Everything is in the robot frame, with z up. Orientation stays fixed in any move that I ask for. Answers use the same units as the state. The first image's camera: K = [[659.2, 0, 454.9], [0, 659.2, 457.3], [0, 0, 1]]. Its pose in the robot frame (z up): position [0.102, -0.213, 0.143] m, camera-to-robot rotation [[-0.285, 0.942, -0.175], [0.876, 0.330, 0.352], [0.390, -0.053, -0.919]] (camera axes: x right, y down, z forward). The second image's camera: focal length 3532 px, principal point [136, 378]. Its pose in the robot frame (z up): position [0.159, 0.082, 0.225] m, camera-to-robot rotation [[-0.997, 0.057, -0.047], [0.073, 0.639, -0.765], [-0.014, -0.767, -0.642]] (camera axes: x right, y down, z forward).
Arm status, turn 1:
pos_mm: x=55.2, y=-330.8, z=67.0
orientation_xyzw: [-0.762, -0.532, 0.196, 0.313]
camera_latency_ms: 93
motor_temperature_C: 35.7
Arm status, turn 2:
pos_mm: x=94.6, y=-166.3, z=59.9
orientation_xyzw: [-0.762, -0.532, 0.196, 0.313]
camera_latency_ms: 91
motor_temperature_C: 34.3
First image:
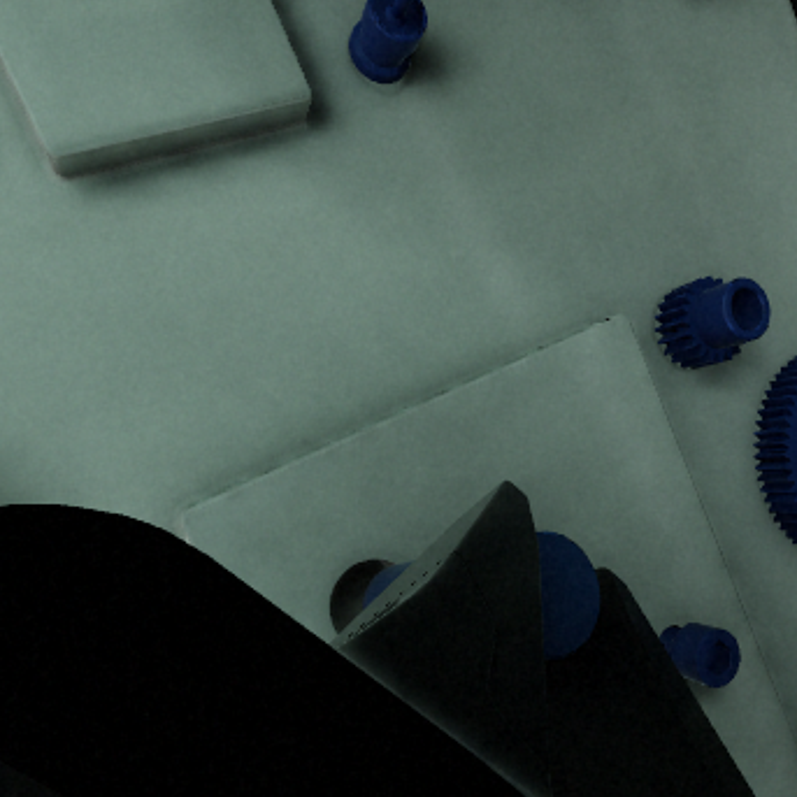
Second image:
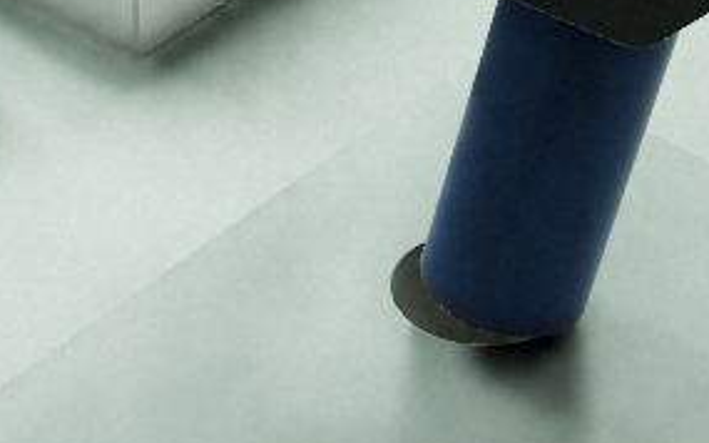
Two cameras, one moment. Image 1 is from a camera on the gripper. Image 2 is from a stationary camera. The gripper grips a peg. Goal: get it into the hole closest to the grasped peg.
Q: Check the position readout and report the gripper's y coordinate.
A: -166.3 mm
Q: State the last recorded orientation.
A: [-0.762, -0.532, 0.196, 0.313]
